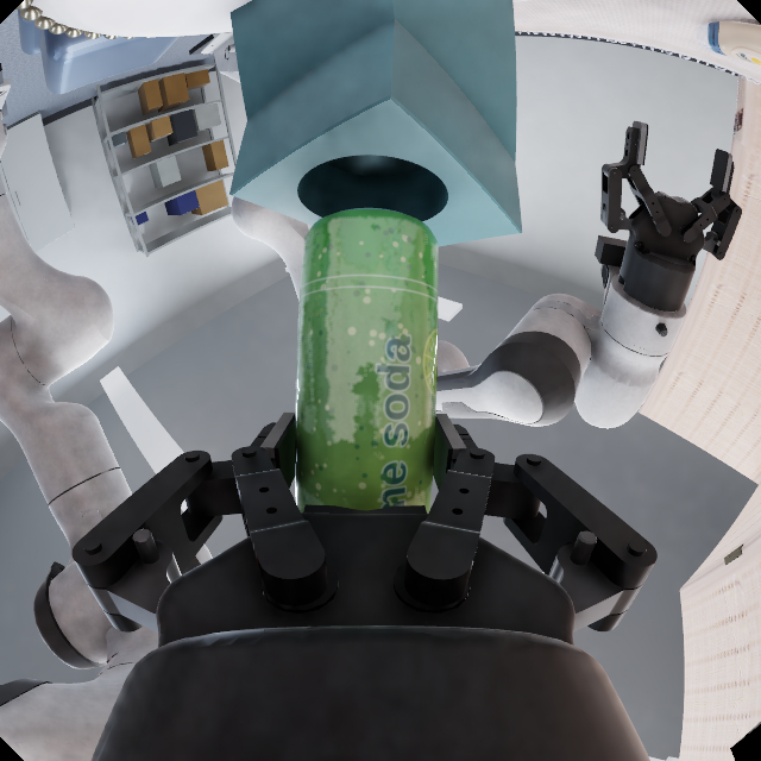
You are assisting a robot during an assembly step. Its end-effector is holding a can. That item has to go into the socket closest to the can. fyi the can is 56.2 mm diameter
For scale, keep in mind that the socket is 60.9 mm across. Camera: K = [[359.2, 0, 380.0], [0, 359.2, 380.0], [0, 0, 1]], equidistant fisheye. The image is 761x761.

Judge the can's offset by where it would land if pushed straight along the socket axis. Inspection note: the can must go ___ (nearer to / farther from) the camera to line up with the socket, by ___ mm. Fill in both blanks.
Nearer to, 11.5 mm
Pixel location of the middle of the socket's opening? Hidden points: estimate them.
(372, 197)
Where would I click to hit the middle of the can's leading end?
(371, 231)
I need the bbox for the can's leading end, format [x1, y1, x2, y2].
[313, 205, 429, 251]
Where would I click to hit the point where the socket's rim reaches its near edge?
(375, 155)
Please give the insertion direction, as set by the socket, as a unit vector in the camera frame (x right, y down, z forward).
[0.04, -1.00, 0.01]
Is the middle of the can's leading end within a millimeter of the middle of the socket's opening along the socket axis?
no
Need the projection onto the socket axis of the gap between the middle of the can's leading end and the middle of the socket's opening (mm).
10.5 mm
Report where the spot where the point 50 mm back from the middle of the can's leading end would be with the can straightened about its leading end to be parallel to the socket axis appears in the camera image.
(365, 347)
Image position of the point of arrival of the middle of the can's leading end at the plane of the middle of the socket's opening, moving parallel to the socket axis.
(372, 210)
